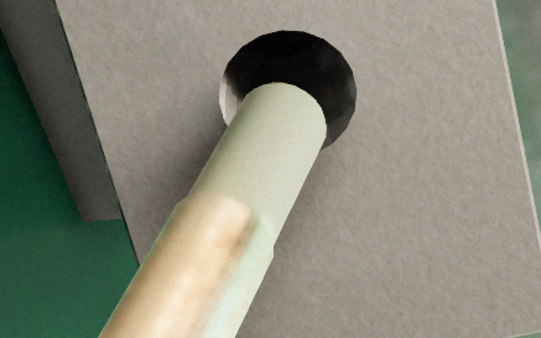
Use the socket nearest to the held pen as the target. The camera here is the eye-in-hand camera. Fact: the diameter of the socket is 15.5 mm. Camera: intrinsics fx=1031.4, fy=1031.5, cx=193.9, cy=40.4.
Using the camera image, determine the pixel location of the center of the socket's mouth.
(287, 95)
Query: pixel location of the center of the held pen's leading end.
(288, 111)
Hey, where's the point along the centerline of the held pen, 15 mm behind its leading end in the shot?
(235, 209)
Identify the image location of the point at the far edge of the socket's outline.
(295, 159)
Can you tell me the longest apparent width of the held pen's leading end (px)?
89
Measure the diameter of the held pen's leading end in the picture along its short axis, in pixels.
59
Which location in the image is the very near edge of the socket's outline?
(279, 30)
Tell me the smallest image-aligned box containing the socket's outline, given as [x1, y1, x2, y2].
[219, 30, 357, 159]
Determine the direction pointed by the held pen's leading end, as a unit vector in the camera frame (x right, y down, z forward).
[0.41, -0.60, 0.68]
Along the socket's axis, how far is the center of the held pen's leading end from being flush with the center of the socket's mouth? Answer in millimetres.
4.5 mm
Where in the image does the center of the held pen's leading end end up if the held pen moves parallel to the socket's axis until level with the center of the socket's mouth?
(286, 97)
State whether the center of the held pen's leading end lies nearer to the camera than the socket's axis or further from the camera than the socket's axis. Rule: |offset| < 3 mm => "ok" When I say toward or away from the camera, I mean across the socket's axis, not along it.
ok
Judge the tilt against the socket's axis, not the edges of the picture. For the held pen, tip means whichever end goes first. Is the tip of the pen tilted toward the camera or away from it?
toward
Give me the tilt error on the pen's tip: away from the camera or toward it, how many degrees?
Toward the camera, 20.6°
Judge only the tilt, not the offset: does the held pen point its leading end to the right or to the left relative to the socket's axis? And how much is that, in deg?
24.9° right
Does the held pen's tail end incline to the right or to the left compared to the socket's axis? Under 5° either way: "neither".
left
